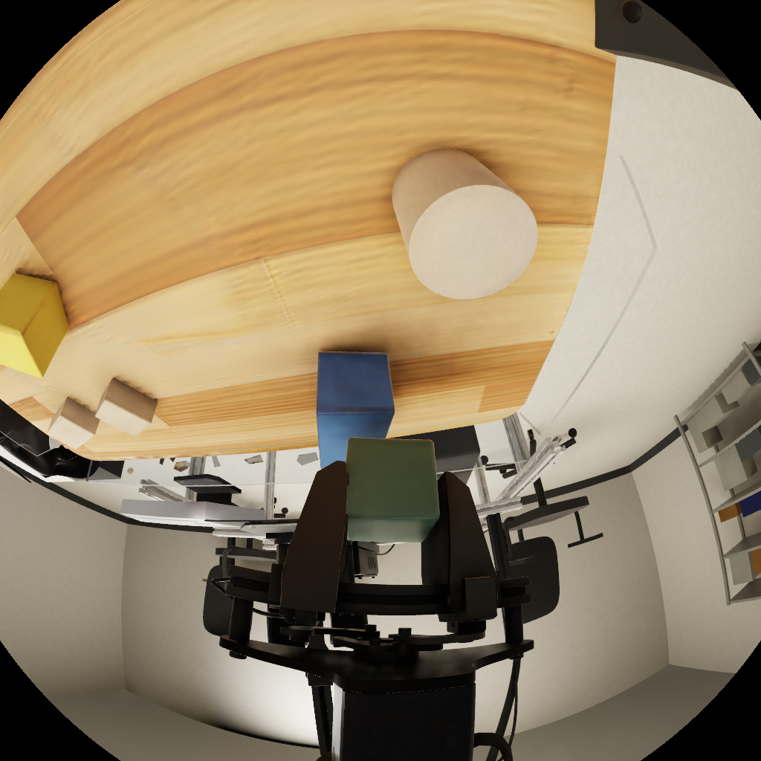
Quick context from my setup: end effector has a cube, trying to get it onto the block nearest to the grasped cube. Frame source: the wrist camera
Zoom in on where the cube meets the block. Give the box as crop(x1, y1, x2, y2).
crop(190, 270, 530, 610)
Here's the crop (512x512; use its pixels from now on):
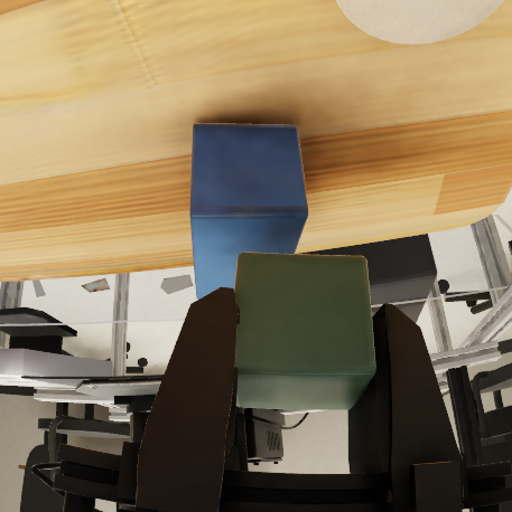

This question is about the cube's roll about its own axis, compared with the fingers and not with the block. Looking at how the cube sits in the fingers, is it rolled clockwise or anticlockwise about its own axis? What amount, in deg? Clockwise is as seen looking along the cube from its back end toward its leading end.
Anticlockwise, 7°

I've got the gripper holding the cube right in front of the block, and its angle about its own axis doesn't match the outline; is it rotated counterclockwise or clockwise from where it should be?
It's rotated 6° counterclockwise from where it should be.

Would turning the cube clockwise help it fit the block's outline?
Yes.

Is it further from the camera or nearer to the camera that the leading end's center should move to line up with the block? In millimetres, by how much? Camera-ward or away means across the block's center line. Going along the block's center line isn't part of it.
Further, 13.4 mm

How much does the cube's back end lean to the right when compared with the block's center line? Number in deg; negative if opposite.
-6

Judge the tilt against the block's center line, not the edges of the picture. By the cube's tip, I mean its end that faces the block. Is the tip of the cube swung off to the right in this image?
Yes.

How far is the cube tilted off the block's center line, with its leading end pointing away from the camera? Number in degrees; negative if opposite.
9

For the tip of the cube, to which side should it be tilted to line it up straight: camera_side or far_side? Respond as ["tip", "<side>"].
["tip", "camera_side"]

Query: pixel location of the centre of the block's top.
(242, 266)

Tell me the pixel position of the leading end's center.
(299, 283)

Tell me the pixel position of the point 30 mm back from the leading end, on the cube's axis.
(298, 394)

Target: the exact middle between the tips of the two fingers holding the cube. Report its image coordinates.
(299, 323)

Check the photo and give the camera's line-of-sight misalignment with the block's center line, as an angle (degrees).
66°

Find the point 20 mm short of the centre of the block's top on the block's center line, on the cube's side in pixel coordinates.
(246, 331)

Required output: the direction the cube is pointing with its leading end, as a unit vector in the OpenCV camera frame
[0.02, -0.71, 0.70]

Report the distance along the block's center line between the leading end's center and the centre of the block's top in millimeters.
11.9 mm

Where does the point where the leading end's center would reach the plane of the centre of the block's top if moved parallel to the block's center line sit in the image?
(294, 242)
